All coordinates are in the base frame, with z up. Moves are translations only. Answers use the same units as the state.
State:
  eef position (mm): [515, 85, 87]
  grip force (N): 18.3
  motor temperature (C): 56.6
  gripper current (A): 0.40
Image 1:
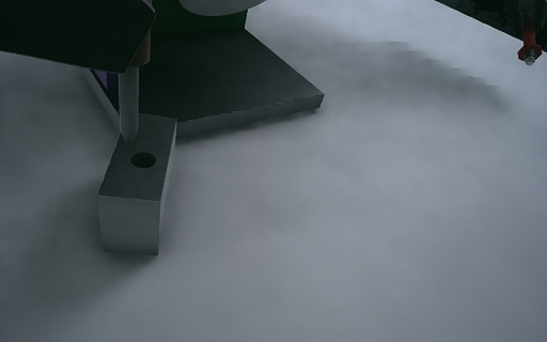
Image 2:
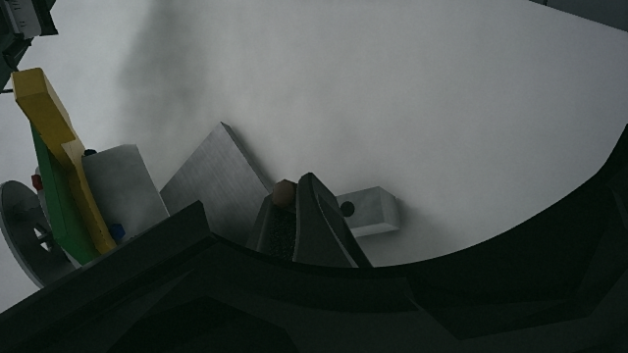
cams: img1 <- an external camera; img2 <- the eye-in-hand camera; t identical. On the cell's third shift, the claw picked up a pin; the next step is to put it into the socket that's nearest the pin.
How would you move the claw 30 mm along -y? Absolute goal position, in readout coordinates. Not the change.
[515, 55, 87]
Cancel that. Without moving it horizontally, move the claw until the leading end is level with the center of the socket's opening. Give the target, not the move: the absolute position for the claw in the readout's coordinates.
[515, 85, 79]
